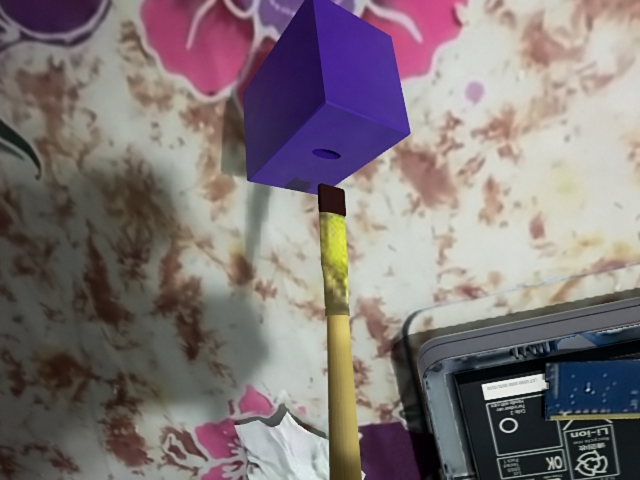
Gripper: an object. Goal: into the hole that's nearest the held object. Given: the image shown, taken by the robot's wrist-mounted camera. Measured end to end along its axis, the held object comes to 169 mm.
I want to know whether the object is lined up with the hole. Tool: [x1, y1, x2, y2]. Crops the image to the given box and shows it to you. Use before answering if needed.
[230, 120, 420, 310]
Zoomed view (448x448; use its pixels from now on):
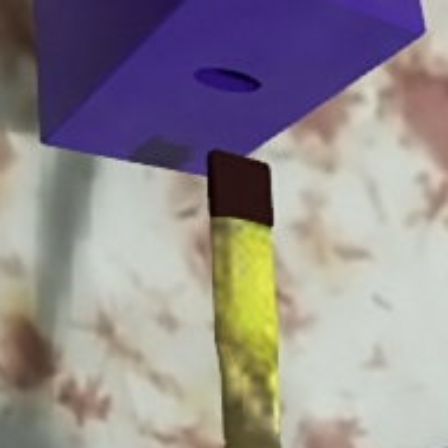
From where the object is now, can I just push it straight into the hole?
Not yet. Swing the object's rear end 4° to the right, pivoting on its leading end. Move the object 1.6 mm further from the camera. Then push it straight in.
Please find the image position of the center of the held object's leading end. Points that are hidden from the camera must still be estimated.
(238, 157)
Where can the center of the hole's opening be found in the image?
(227, 80)
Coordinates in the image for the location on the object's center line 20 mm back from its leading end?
(245, 297)
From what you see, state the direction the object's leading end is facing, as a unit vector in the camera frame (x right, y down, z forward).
[-0.04, -0.95, 0.31]
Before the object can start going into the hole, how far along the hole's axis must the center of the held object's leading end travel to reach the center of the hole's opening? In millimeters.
12.8 mm
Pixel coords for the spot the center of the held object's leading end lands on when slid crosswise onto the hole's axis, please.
(237, 162)
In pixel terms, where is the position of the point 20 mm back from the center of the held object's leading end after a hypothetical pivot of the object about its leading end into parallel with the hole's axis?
(255, 297)
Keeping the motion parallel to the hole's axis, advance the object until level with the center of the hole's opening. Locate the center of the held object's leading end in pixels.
(228, 74)
